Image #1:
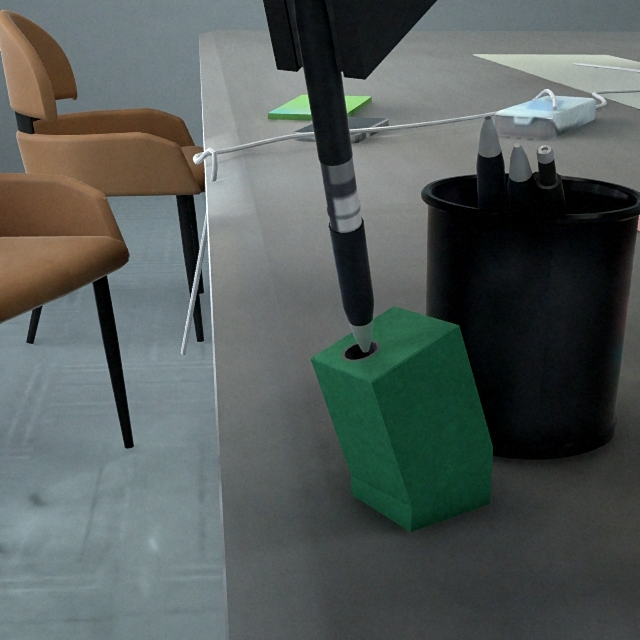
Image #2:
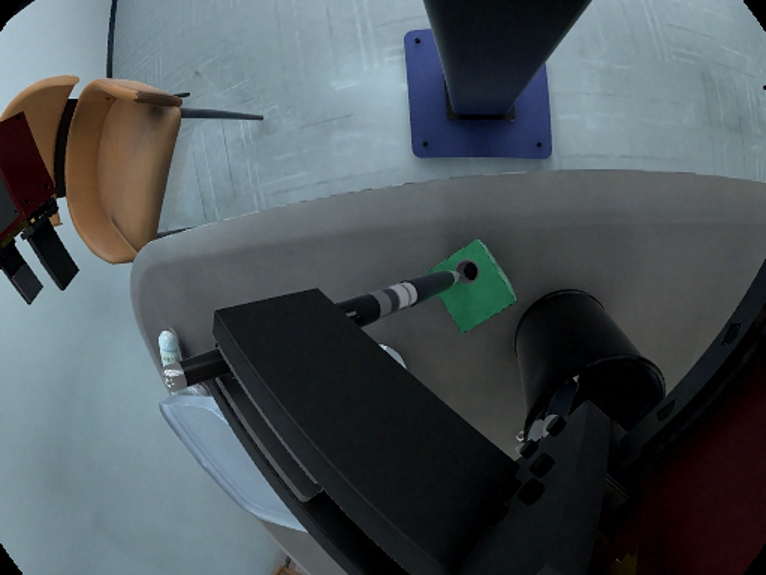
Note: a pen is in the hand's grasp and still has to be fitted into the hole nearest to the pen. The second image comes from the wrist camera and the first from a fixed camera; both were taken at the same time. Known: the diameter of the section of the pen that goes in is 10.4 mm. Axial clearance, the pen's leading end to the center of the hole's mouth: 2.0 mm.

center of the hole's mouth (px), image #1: (360,350)
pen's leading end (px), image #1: (365,350)
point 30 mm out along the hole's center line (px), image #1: (335,273)
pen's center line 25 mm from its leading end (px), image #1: (356,292)
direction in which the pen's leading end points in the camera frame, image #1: [0.14, 0.76, 0.63]
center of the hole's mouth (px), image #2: (466,271)
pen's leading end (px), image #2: (458,274)
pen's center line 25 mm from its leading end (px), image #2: (437,282)
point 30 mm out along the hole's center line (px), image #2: (458,272)
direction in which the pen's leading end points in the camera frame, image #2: [0.59, -0.18, 0.79]
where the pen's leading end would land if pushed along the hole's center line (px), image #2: (458,274)
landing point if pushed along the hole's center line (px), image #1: (367,355)
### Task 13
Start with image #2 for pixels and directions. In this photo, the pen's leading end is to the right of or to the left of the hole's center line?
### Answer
left
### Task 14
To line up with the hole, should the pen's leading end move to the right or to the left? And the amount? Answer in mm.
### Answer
4.5 mm right
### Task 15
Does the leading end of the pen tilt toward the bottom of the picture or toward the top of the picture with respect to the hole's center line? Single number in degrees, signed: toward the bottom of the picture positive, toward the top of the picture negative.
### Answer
-7.4
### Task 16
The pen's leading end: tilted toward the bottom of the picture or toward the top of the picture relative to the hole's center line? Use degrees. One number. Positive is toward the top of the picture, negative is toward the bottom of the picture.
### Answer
+7.4
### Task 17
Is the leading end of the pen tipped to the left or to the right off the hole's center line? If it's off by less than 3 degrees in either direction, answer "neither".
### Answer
right
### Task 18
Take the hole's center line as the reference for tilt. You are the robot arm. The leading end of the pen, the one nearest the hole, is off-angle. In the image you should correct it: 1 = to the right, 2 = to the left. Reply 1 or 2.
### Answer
2
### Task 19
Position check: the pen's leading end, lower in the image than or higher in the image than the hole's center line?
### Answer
lower
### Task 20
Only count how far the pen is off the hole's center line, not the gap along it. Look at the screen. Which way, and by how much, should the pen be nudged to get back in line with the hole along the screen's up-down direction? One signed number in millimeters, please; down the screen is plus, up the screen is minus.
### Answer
-1.8 mm
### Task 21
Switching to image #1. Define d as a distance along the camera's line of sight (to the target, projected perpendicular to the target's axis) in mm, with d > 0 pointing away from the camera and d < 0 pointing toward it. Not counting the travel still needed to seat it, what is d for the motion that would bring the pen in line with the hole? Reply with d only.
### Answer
4.6
